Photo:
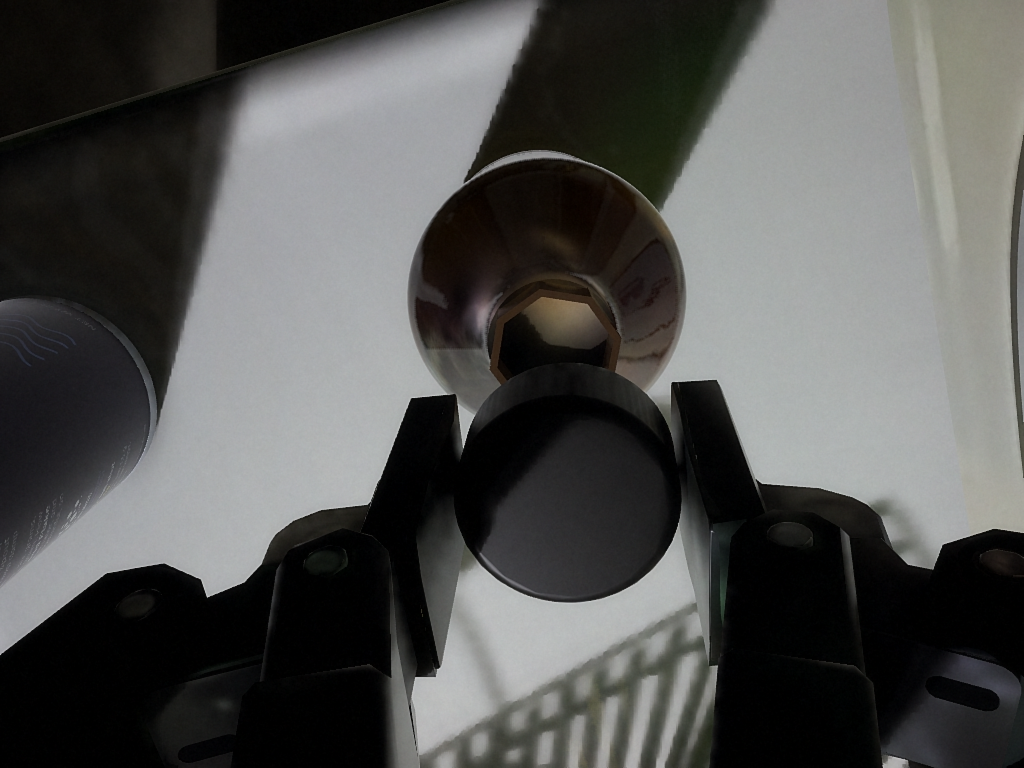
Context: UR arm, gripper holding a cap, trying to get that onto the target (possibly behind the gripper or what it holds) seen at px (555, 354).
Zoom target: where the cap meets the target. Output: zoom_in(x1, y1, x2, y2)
zoom_in(360, 200, 740, 580)
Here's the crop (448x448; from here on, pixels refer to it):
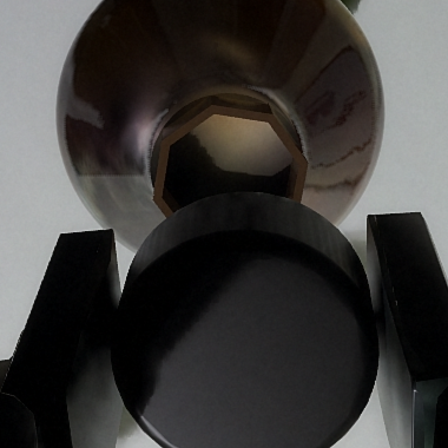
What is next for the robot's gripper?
Tilt the cap's back end 3.7° right and 3.1° up in the image, pivoting on its leading end. Shift the cap 6.5 mm up in the image. Then guide it straight on.
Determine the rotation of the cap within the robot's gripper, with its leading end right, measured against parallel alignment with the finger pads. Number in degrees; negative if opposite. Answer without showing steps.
0.4
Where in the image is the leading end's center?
(245, 308)
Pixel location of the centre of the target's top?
(230, 182)
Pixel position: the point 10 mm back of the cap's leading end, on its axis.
(244, 342)
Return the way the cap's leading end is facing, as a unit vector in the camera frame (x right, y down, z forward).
[0.08, -0.31, 0.95]
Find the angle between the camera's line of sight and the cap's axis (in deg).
23.1°
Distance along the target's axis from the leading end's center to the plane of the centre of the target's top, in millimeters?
Hard to tell from nearly end-on: about 33 to 51 mm. A look from the side would help.
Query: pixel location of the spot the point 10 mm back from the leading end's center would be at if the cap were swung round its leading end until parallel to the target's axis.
(250, 338)
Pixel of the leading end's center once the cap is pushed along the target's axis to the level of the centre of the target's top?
(233, 221)
